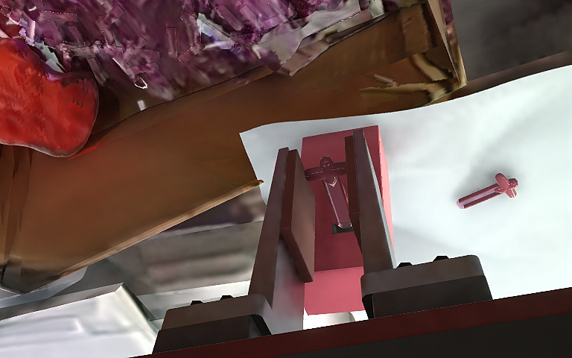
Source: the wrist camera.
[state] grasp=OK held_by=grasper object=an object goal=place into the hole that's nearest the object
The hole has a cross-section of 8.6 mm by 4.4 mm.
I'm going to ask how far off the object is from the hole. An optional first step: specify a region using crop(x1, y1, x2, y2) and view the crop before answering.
crop(290, 160, 390, 260)
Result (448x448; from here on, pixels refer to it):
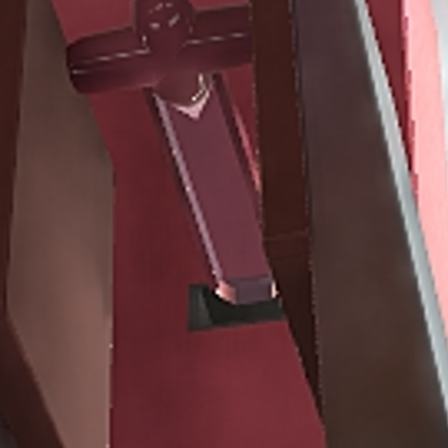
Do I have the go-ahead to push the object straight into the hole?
No. Tilt the object's back end 9.3° toward the camera, pivoting on its leading end. Move the object 1.8 mm away from the camera. Then guide it straight in.
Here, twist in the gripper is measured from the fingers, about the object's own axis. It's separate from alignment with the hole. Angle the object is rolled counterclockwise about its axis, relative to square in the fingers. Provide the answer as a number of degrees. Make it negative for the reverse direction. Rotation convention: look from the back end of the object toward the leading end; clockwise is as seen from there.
-2.4
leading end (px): (254, 294)
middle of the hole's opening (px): (248, 300)
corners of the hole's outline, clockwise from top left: (199, 287), (297, 274), (298, 313), (198, 326)
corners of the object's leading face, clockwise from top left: (222, 292), (287, 280), (287, 296), (221, 307)
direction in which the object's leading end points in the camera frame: [0.31, 0.80, 0.52]
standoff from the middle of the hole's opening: 2.5 mm
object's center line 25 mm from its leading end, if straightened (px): (185, 82)
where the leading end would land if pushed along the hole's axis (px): (260, 313)
